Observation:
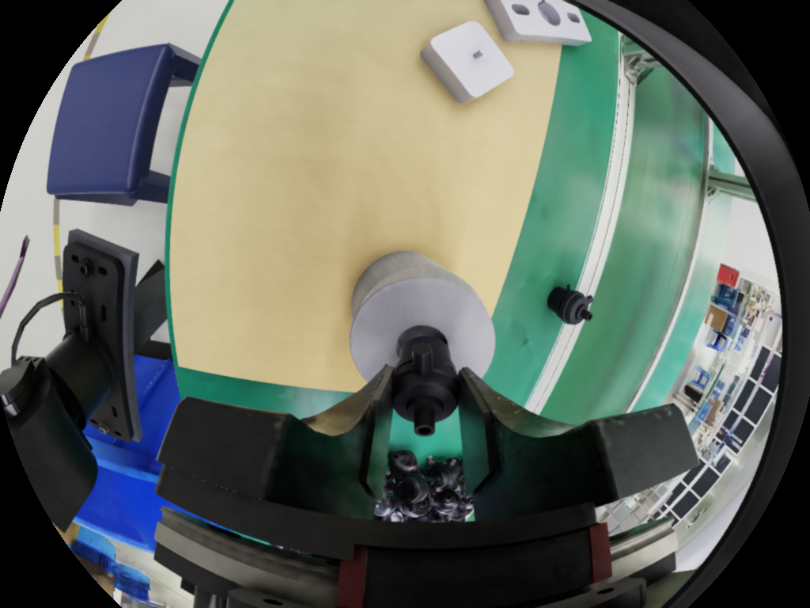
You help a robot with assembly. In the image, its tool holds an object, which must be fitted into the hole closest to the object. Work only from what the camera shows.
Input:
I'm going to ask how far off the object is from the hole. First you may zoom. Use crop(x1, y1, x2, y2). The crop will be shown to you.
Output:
crop(340, 290, 520, 470)
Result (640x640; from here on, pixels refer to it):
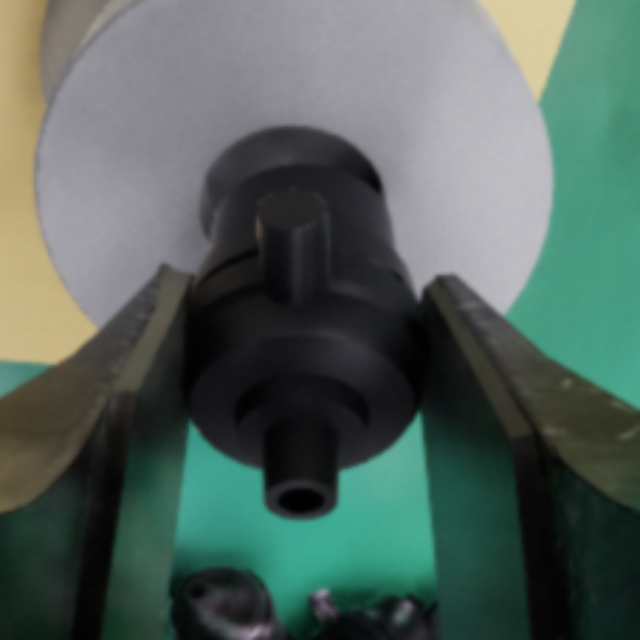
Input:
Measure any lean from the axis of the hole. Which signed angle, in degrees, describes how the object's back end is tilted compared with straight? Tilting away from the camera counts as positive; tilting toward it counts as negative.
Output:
+10°
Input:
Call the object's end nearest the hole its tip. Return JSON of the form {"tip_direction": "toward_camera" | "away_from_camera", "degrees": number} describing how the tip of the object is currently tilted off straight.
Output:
{"tip_direction": "toward_camera", "degrees": 10}
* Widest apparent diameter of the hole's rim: 187 px
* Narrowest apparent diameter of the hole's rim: 161 px
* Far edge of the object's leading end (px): (300, 299)
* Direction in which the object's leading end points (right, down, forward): [0.06, -0.50, 0.86]
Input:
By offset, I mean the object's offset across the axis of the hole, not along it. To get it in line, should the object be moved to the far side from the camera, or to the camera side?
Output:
To the camera side, 1.8 mm.
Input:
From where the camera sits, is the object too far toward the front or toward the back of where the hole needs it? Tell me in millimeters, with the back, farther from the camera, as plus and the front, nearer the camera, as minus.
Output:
+1.8 mm
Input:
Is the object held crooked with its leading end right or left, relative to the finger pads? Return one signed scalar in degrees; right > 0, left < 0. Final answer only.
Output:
0
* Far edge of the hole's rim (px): (290, 288)
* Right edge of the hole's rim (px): (386, 212)
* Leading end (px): (302, 235)
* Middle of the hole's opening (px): (292, 210)
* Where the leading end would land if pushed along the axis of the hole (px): (303, 220)
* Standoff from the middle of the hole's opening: 4.8 mm
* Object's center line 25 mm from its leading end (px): (302, 351)
